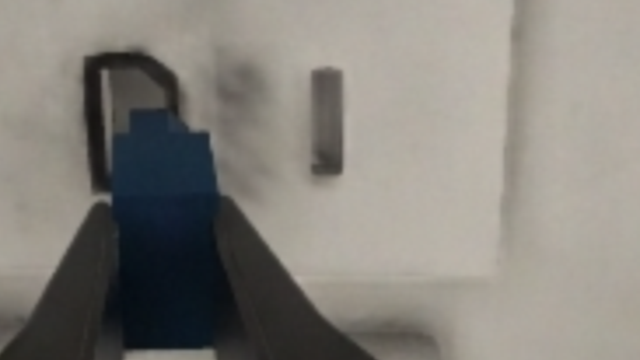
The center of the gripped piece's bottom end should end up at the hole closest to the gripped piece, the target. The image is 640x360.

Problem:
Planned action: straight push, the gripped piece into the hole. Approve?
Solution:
No. Tilt the gripped piece's back end 8° left, pivoting on its leading end. Shift the gripped piece 4.9 mm left and 1.8 mm to the far side. Then slide it straight in.
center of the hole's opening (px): [134, 124]
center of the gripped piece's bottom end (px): [160, 163]
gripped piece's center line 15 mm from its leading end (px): [163, 220]
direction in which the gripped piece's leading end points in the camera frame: [0.00, -0.37, 0.93]
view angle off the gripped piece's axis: 28°
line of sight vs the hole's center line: 24°
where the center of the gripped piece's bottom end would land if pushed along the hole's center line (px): [169, 122]
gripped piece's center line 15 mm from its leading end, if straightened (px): [148, 214]
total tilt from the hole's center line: 8°
